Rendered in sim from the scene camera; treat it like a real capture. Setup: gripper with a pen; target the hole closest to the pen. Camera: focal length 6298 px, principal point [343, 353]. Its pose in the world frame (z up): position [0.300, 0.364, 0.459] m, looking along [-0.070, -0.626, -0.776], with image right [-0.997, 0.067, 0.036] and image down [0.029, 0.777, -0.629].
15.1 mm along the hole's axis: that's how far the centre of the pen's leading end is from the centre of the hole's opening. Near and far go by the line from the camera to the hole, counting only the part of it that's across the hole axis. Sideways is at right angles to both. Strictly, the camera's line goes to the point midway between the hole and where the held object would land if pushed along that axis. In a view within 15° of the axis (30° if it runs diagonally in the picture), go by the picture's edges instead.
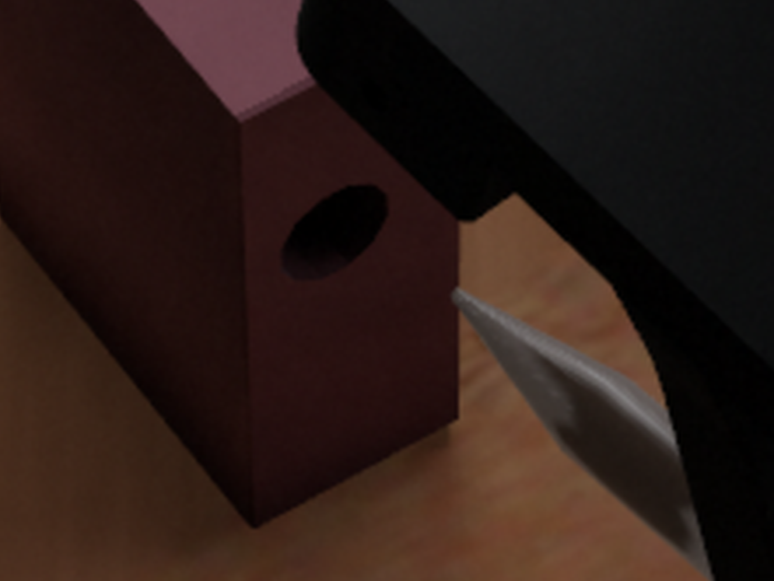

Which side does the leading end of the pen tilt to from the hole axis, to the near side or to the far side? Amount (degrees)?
8° to the near side

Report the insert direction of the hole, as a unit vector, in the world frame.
[0.49, -0.87, 0.00]

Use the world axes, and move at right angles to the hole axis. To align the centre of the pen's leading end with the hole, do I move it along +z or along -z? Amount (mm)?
7 mm -z

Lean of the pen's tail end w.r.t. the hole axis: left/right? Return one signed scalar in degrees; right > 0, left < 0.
+8

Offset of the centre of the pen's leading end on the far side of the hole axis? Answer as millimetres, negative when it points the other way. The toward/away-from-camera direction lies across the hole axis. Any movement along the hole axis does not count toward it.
-6

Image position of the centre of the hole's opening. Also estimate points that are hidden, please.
[334, 233]

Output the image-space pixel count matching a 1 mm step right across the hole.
12.3

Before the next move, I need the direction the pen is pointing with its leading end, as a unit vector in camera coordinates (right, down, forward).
[-0.69, -0.61, 0.39]

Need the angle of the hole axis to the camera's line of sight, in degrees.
58

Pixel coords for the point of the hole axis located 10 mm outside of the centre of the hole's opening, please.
[402, 313]

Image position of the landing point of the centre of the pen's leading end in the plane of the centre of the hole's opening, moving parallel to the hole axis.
[349, 169]

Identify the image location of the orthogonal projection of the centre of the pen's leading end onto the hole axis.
[438, 355]

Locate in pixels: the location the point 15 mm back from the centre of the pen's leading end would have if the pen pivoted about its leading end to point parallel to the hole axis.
[562, 418]
